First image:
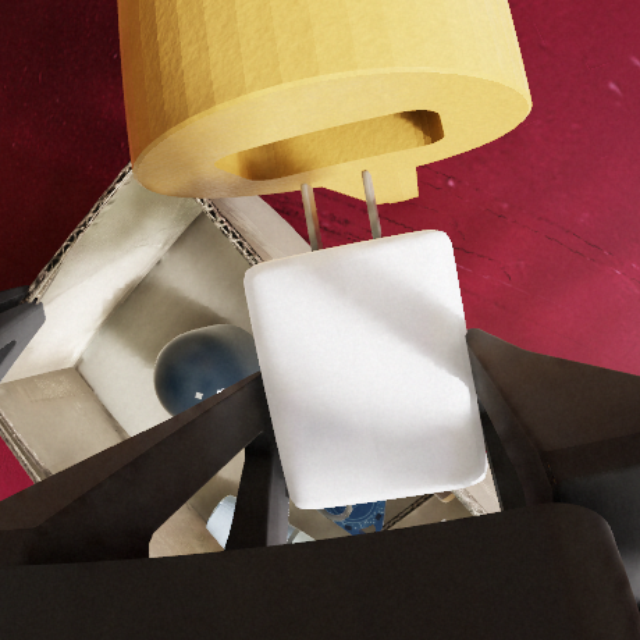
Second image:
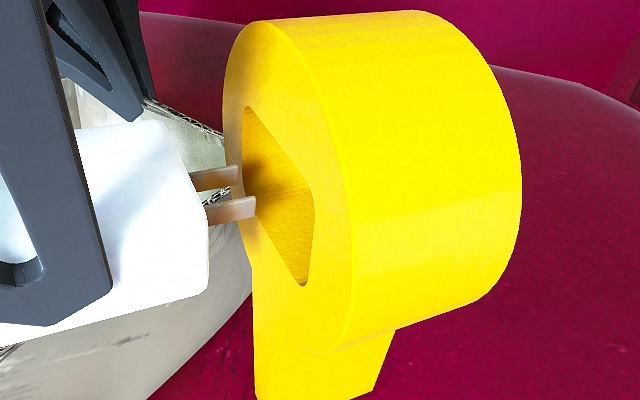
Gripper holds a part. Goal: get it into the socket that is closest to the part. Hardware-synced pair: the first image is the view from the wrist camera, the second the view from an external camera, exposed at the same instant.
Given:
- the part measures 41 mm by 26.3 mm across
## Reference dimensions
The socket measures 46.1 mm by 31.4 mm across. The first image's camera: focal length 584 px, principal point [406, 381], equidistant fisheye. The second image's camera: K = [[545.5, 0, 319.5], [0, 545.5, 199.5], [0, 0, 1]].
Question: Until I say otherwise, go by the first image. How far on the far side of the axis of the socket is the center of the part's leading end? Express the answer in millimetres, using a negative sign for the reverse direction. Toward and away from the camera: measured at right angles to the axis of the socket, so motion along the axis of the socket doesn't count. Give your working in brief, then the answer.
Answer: The first image: leading end at [335, 178], socket at [334, 148]
The second image: leading end at [246, 189], socket at [272, 192]
Let g be the gap along the axis, d the offset away from the first image's camera, and s the offset to the right in the first image
s ≈ -0.7 mm
In the first image it looks 6.3 mm out along the axis: 0.97 g + 0.25 d = 6.3
In the second image it looks -2.1 mm across the axis (down is positive): 0.63 d + 0.78 s = -2.1
Solving: g = 7.1 mm, d = -2.5 mm
Answer: -2.5

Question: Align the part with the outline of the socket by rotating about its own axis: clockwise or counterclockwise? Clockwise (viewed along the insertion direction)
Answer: counterclockwise

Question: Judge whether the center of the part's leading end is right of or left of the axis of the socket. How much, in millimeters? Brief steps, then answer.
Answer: Leading end at [335, 178], socket at [334, 148]
Gap along the axis ≈ 7.1 mm
Pushed straight in, it lands at [330, 146]
Its miss has a component of 3.5 px left
Scale that way ≈ 4.82 px/mm
Offset = 3.5 / 4.82 = 0.7 mm
Answer: 0.7 mm left

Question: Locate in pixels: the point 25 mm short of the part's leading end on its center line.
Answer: [357, 297]

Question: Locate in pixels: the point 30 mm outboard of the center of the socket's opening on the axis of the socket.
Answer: [358, 286]

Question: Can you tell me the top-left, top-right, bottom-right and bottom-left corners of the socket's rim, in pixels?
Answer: [202, 162], [437, 104], [446, 142], [259, 183]

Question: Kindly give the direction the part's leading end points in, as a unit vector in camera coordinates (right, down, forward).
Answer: [-0.17, -0.97, -0.16]

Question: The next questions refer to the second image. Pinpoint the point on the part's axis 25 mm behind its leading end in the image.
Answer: [142, 210]

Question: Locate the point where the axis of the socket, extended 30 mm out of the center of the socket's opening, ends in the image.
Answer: [153, 217]

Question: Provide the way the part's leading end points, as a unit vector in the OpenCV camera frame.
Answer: [0.89, -0.19, 0.40]

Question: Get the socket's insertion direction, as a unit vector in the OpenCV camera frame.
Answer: [0.89, -0.20, 0.40]

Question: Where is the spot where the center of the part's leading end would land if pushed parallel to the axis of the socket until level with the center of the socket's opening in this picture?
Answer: [272, 184]

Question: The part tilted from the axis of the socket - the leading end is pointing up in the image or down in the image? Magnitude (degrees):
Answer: 0°
